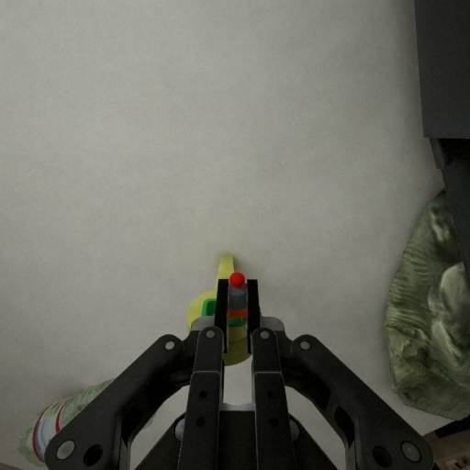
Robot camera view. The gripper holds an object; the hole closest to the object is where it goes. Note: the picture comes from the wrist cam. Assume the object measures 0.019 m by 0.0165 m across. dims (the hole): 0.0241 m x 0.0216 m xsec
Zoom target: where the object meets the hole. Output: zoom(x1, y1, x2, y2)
zoom(160, 240, 290, 370)
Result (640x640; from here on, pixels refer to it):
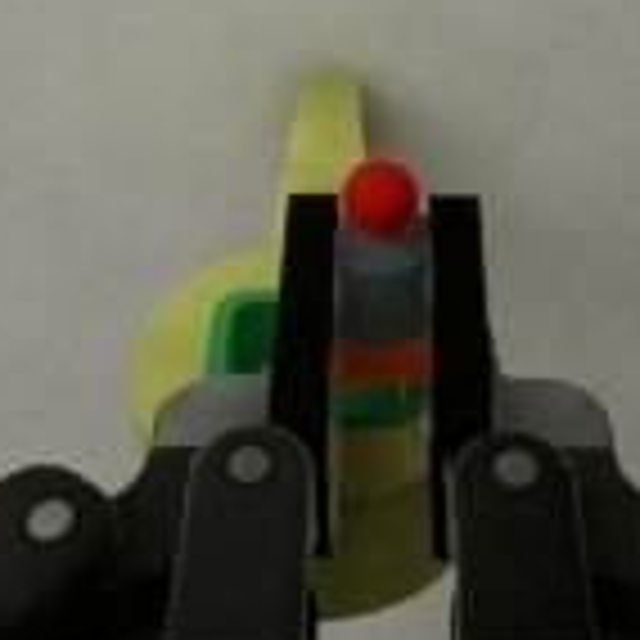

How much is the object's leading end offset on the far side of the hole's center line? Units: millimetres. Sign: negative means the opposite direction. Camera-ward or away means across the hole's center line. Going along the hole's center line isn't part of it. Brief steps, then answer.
Leading end at (381, 346), hole at (315, 354)
Gap along the axis ≈ 2.2 mm
Pushed straight in, it lands at (381, 358)
Its miss has a component of 4.1 px to the near side
Scale that way ≈ 5.32 px/mm
Offset = 4.1 / 5.32 = 0.8 mm
Final answer: -0.8

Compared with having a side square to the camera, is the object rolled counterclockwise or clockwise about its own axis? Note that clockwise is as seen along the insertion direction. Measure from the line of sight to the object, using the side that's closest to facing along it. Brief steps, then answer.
Across its leading end, its midline runs from (313, 351) to (448, 340)
Square to the camera, that would run from (313, 346) to (449, 345)
So it's rolled about 5° counterclockwise
Final answer: Counterclockwise
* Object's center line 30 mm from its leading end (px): (379, 171)
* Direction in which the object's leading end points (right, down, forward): [0.01, 0.86, 0.52]
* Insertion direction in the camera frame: [0.00, 0.89, 0.46]
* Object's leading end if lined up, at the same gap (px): (314, 342)
